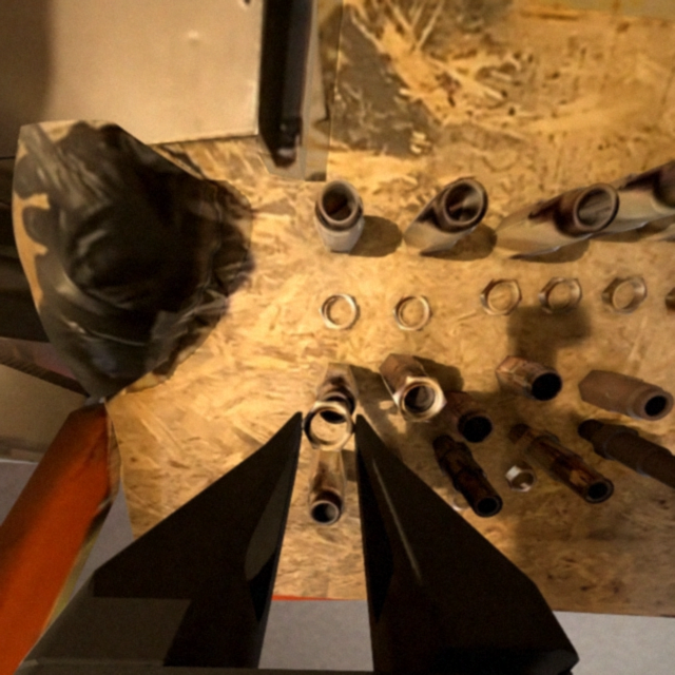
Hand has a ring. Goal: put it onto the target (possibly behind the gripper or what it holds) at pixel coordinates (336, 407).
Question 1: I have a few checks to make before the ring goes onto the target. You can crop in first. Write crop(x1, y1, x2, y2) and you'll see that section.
crop(270, 350, 380, 460)
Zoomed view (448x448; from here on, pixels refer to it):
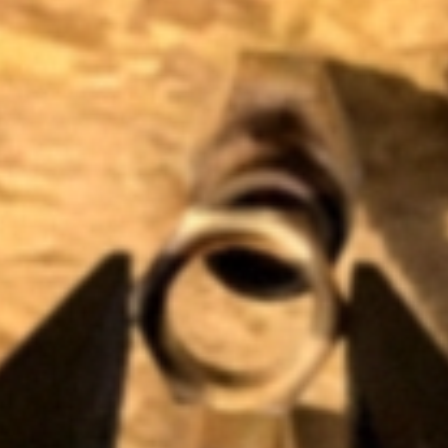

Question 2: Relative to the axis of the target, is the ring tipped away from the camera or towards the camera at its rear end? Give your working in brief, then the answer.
Leading end at [240, 301]
10 mm back along its center line: [238, 345]
If it were straight, that would be at [236, 353]
The difference has a component of 7.2 px towards the camera
At about 7.5 px/mm, that's 7.2 / 7.5 = 1.0 mm
Its rear end leans asin(1.0 / 10) = 6° that way, so its leading end points away from the camera
=> Towards

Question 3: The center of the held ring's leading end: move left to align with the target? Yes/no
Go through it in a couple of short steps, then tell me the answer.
Leading end at [240, 301], target at [270, 234]
Gap along the axis ≈ 8.8 mm
Pushed straight on, it lands at [243, 263]
Its miss has a component of 25.1 px left
Scale that way ≈ 7.08 px/mm
Offset = 25.1 / 7.08 = 3.5 mm
=> No

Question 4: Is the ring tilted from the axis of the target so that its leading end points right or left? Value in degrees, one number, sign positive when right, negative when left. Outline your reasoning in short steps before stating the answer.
Leading end at [240, 301]
10 mm back along its center line: [238, 345]
If it were straight, that would be at [236, 353]
The difference has a component of 1.2 px right
At about 8.41 px/mm, that's 1.2 / 8.41 = 0.1 mm
Its rear end leans asin(0.1 / 10) = 1° that way, so its leading end points left
=> -1

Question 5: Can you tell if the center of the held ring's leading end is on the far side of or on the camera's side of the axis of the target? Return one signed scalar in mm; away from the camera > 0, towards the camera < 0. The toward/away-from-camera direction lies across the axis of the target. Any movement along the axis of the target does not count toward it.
4.7

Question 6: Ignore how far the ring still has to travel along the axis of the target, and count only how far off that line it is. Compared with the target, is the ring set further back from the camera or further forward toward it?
Further back
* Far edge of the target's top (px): [266, 303]
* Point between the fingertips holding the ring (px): [240, 294]
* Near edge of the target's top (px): [274, 163]
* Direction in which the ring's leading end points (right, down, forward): [-0.01, -0.09, 1.00]
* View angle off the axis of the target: 30°
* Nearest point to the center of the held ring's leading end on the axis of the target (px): [269, 270]
